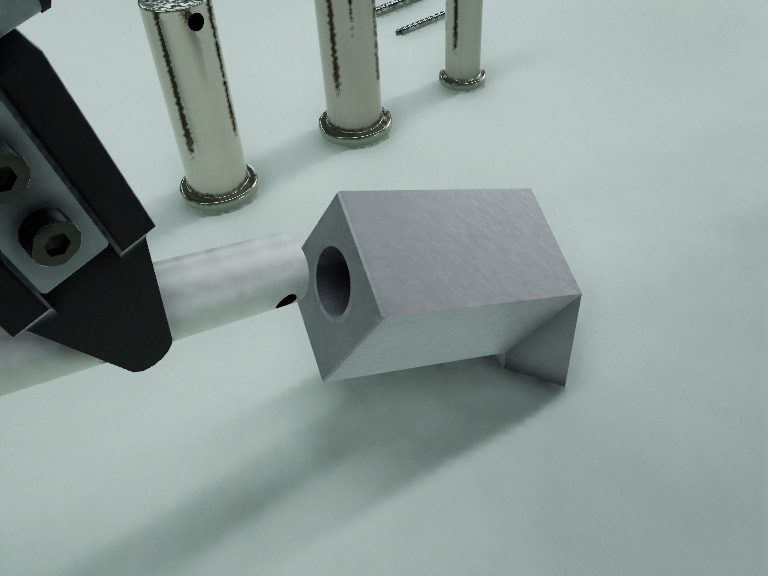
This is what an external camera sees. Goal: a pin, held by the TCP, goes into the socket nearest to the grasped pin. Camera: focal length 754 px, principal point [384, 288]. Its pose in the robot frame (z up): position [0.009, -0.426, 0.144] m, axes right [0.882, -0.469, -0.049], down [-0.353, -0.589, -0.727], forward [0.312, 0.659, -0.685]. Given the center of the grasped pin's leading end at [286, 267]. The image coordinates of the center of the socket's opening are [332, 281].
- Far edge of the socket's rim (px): [316, 282]
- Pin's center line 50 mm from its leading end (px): [14, 342]
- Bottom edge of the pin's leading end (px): [294, 302]
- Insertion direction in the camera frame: [0.84, -0.08, 0.53]
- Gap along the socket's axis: 10.3 mm
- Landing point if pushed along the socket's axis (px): [335, 264]
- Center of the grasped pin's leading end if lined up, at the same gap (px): [284, 285]

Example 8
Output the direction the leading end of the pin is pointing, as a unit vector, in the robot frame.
[0.91, 0.26, -0.33]

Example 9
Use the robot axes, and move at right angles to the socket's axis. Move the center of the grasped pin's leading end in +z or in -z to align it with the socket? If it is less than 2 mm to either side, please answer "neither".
-z

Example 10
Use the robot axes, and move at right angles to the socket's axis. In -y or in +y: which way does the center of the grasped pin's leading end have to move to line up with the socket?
-y

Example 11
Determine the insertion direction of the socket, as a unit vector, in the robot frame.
[0.94, 0.00, -0.35]

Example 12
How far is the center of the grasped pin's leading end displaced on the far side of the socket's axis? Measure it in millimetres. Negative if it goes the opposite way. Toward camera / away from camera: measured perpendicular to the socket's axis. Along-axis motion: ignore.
-1.6

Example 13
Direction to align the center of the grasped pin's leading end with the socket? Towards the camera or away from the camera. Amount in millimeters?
Away, 1.6 mm

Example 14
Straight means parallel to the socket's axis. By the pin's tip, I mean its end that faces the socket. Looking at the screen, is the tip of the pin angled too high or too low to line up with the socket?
Too high

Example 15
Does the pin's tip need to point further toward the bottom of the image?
Yes

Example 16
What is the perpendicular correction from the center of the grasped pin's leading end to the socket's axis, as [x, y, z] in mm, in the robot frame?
[-1.3, -0.8, -3.4]

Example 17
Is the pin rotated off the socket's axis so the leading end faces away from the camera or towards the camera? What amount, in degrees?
Away, 12°

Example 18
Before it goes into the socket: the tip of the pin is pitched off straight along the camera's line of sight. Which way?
Away from the lens
